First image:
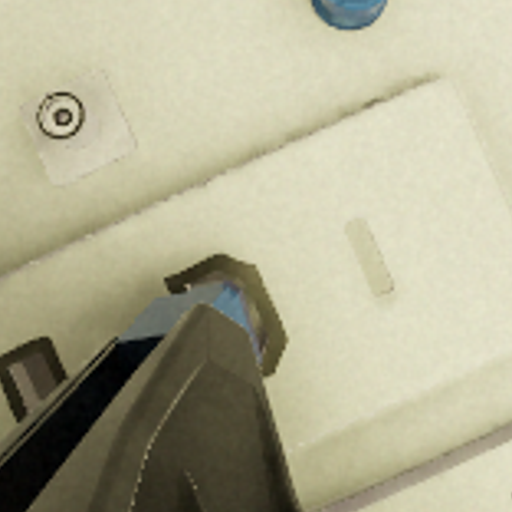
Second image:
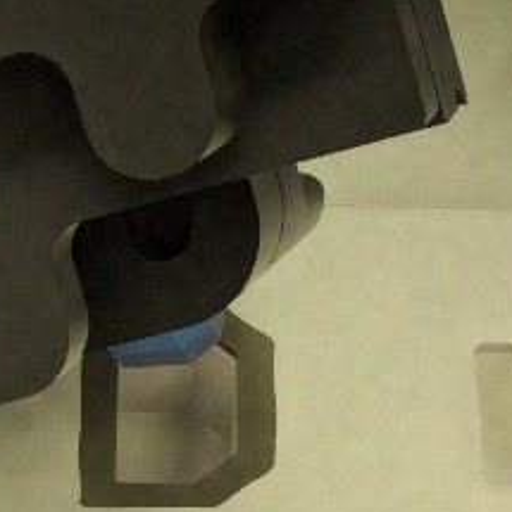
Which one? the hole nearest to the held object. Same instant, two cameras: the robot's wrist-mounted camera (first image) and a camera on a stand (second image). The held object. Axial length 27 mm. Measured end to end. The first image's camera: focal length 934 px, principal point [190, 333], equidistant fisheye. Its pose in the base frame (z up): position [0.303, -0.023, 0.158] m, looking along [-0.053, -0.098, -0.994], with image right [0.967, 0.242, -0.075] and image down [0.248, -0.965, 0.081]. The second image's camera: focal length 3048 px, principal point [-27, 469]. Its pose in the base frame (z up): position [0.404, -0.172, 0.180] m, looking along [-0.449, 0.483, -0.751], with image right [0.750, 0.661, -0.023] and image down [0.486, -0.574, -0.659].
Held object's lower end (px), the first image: [230, 328]
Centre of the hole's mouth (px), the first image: [231, 321]
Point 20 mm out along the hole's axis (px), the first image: [227, 330]
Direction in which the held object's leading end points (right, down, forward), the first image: [0.33, -0.40, 0.85]
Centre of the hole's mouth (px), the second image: [177, 400]
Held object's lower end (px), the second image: [185, 275]
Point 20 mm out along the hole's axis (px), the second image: [184, 227]
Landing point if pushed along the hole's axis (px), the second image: [180, 401]
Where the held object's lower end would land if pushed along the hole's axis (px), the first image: [232, 321]

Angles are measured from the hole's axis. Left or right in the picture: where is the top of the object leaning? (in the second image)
Left

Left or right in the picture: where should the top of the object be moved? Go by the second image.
Right

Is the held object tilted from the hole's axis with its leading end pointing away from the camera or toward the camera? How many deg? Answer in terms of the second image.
13° away

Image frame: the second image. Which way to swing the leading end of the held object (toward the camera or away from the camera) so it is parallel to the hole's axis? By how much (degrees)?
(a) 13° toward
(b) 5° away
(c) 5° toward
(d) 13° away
a
